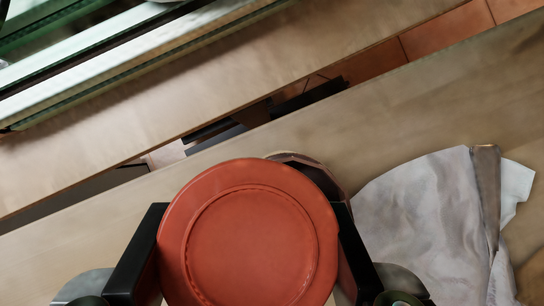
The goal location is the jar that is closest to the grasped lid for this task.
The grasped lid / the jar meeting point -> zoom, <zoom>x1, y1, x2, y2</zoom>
<zoom>70, 6, 370, 306</zoom>
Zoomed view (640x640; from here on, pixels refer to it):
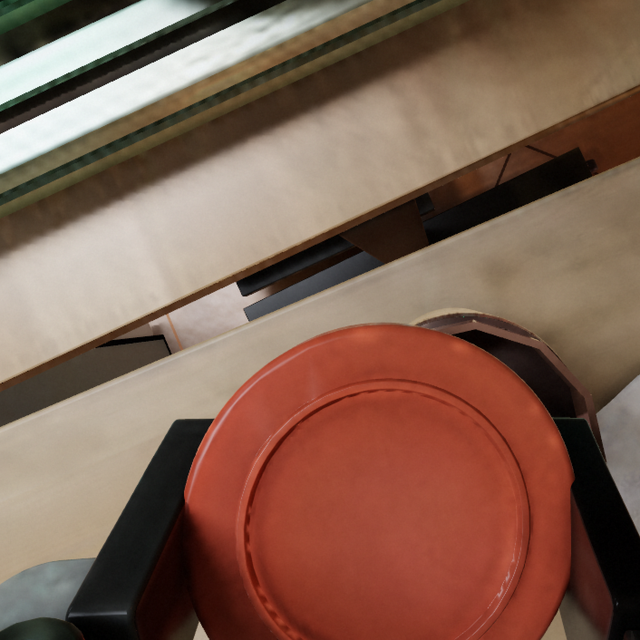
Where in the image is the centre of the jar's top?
(470, 456)
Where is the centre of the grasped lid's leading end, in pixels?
(381, 494)
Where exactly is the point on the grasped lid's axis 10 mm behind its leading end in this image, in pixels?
(382, 510)
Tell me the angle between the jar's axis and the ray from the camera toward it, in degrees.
14
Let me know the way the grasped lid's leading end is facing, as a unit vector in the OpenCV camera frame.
[-0.09, 0.05, 0.99]
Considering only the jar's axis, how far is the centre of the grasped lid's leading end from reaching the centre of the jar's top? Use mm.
Can't tell exactly when looking along the axis: probably 5 to 18 mm. A look from the side would settle it.
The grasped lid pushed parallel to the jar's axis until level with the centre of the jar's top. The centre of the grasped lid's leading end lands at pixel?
(389, 471)
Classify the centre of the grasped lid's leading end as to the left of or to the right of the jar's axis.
Left
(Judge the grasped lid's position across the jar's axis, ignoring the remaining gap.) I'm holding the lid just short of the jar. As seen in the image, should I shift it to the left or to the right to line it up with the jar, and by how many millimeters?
To the right, 15 mm
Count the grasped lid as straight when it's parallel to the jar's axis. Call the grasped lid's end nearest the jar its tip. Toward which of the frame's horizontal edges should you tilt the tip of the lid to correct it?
Toward the top edge
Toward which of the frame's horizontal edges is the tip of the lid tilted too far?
Toward the bottom edge
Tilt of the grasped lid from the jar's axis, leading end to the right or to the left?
Left
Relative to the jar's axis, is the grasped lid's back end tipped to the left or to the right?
Right
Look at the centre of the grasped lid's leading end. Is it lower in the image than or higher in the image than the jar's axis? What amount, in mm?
3 mm lower
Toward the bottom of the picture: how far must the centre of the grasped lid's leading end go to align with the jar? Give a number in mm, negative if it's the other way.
-3
